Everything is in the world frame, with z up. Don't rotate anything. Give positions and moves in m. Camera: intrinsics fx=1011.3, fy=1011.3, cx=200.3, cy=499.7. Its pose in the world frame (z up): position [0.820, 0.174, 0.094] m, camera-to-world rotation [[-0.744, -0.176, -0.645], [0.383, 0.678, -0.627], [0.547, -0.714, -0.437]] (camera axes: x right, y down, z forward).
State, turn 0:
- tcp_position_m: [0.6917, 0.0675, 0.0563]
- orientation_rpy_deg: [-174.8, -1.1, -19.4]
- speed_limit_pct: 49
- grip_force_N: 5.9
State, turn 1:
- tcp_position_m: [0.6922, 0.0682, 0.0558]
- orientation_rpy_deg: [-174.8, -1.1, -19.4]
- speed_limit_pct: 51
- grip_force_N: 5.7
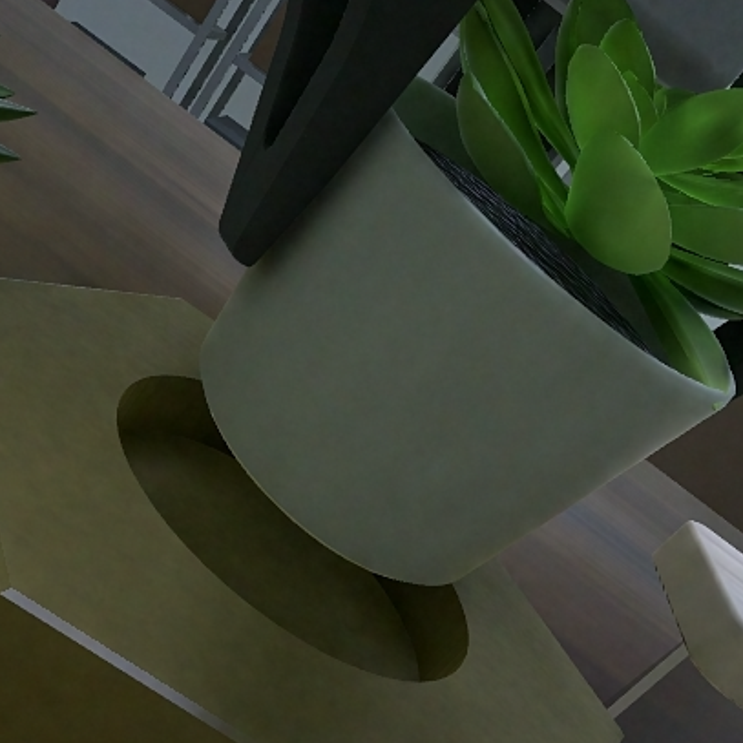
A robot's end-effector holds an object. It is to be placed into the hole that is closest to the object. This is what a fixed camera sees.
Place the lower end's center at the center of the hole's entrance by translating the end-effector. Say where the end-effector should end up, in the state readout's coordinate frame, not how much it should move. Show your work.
Now at [0.6922, 0.0682, 0.0558]
Move by [0.0134, 0.0135, -0.0053]
x: 0.6922 + 0.0134 = 0.7056
y: 0.0682 + 0.0135 = 0.0817
z: 0.0558 - 0.0053 = 0.0505
Answer: [0.7056, 0.0817, 0.0505]
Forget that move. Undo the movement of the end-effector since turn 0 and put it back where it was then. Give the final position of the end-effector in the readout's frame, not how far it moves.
[0.6917, 0.0675, 0.0563]
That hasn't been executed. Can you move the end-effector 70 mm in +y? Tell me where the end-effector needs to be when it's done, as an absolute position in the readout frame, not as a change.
[0.6922, 0.1382, 0.0558]
